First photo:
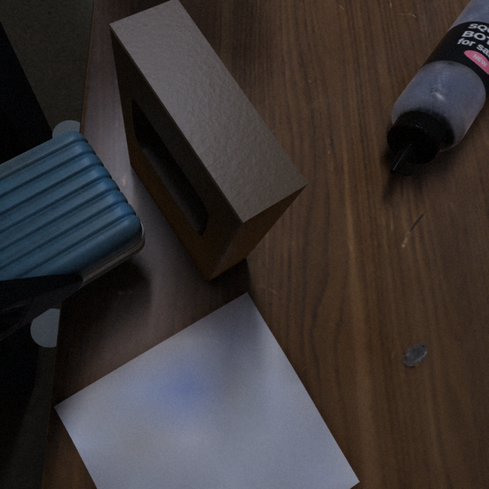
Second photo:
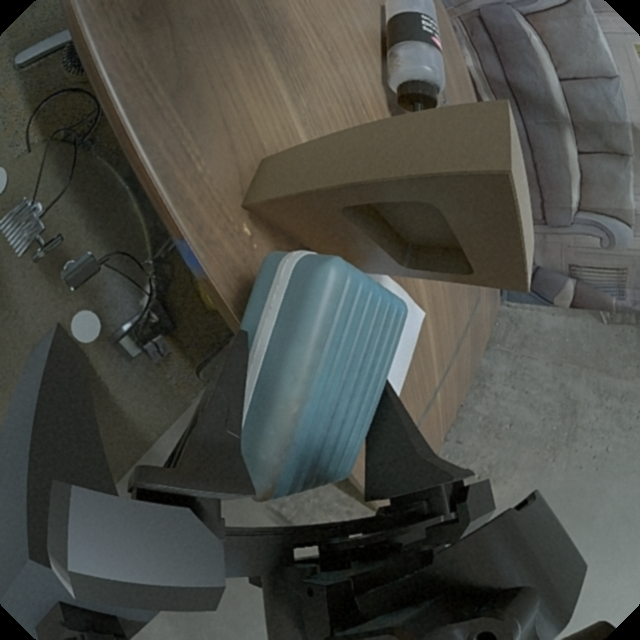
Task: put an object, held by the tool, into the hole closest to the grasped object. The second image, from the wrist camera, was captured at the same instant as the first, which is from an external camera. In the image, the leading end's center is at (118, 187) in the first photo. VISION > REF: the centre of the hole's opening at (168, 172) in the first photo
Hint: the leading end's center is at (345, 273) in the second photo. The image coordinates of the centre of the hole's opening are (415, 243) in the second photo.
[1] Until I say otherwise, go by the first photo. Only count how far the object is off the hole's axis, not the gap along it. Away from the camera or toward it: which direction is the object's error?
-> Away from the camera.
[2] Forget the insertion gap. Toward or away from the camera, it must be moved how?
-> Toward the camera
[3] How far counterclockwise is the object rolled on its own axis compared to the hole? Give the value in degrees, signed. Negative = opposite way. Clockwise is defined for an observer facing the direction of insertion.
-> -1
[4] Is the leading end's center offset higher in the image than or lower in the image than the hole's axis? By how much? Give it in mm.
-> higher, 5.3 mm
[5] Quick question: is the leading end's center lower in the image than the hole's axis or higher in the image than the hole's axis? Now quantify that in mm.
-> higher, 5.3 mm
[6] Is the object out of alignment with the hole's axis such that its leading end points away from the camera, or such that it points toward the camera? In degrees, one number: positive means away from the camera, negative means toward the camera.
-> -2
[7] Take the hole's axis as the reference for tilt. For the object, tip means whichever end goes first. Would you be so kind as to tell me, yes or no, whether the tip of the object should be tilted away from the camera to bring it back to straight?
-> Yes
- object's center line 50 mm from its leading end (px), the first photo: (41, 230)
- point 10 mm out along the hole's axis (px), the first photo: (153, 180)
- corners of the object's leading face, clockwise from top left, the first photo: (83, 131), (144, 221), (148, 238), (95, 159)
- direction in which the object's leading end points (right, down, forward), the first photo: [0.81, -0.53, 0.26]
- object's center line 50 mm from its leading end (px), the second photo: (314, 368)
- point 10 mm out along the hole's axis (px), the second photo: (410, 261)
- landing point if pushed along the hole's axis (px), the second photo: (358, 229)
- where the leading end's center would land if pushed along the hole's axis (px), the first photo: (154, 169)
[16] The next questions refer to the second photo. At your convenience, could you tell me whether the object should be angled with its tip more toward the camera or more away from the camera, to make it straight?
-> Away
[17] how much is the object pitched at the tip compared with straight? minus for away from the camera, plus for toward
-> +2°
